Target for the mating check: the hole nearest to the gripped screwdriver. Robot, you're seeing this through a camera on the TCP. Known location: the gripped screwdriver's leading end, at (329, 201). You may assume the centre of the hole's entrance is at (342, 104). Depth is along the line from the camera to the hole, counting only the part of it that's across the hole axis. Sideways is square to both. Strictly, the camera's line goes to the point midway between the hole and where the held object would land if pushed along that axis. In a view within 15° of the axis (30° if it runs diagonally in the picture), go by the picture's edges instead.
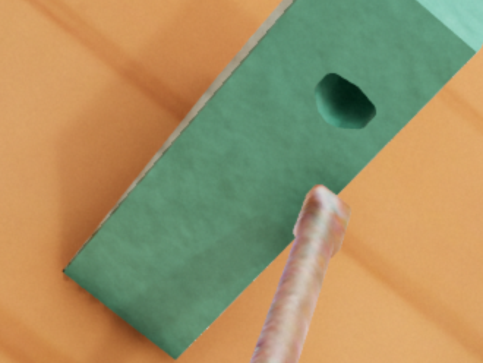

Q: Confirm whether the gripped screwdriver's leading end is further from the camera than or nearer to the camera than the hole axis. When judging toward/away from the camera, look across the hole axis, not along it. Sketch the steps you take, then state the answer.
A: Leading end at (329, 201), hole at (342, 104)
Gap along the axis ≈ 3.7 mm
Pushed straight in, it lands at (338, 185)
Its miss has a component of 71.5 px further from the camera
Scale that way ≈ 7.58 px/mm
Offset = 71.5 / 7.58 = 9.4 mm
Final answer: Further
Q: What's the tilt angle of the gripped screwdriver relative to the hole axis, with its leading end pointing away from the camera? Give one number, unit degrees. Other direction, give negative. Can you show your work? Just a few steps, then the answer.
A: Leading end at (329, 201)
30 mm back along its center line: (283, 338)
If it were straight, that would be at (241, 359)
The difference has a component of 36.2 px nearer to the camera
At about 8.2 px/mm, that's 36.2 / 8.2 = 4.4 mm
Its back end leans asin(4.4 / 30) = 8° that way, so its leading end points further from the camera
Final answer: 8
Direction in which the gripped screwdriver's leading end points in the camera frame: [0.09, -0.42, 0.90]
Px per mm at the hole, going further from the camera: 7.8
